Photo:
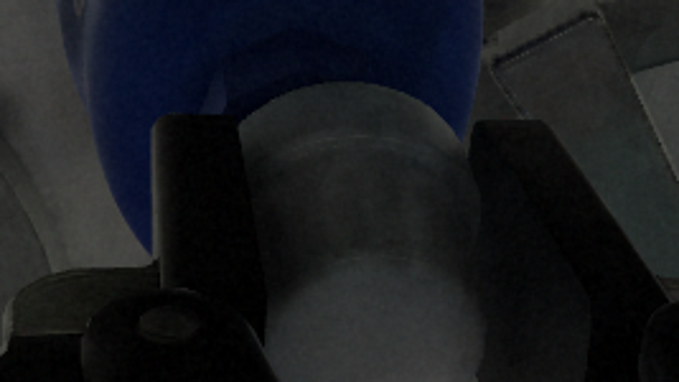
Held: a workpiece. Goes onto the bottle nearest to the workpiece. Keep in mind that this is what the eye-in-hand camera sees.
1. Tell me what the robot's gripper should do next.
Swing the workpiece's rear end 8 deg toward the viewer, pivoting on its leading end. Shift the workpiece 2.7 mm to the left and 2.2 mm toward the viewer. Then push it straight on.
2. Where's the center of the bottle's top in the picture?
(302, 164)
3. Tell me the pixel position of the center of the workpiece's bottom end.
(338, 192)
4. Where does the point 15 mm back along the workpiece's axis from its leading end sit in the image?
(359, 286)
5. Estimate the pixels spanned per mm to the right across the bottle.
10.6
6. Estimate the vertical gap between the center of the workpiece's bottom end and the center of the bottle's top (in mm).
2.9
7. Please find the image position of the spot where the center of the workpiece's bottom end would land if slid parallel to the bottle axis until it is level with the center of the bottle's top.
(335, 179)
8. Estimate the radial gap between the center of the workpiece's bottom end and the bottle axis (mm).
3.4
